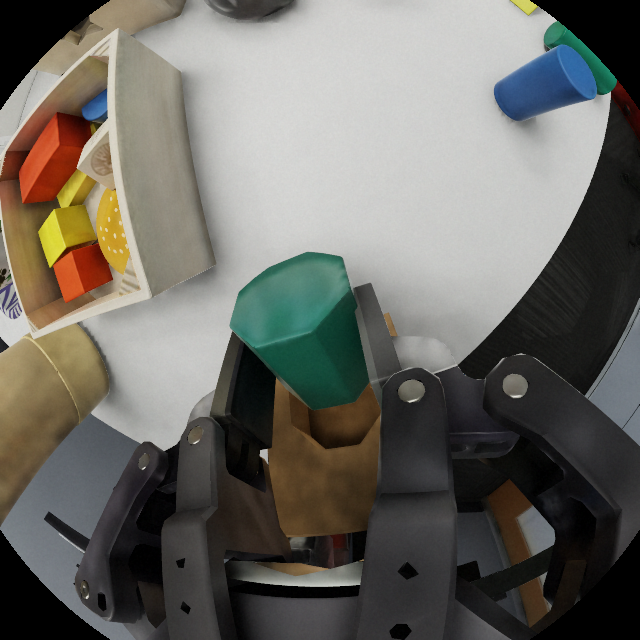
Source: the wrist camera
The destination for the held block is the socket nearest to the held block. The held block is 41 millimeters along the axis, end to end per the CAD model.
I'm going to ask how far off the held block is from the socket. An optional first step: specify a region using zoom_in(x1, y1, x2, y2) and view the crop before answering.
zoom_in(210, 280, 440, 510)
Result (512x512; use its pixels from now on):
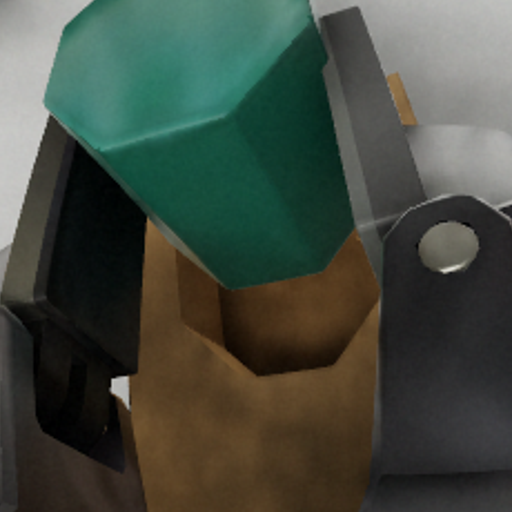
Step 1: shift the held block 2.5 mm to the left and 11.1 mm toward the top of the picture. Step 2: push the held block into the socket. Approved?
No. That move goes the wrong way. Swing the held block's back end 3° to the right and 7° toward the bottom of the picture, pivoting on its leading end. Move the held block 2.5 mm to the left and 11.1 mm toward the bottom of the picture. Then guide it straight in.
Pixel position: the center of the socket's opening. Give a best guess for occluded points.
x=269, y=272
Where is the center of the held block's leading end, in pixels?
x=263, y=191
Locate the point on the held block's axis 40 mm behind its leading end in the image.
x=163, y=28
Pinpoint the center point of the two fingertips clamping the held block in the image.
x=222, y=101
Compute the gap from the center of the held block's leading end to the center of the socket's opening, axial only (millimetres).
11.9 mm
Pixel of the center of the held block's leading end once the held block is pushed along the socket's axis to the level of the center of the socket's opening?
x=280, y=217
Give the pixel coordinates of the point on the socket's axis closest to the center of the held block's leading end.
x=250, y=250
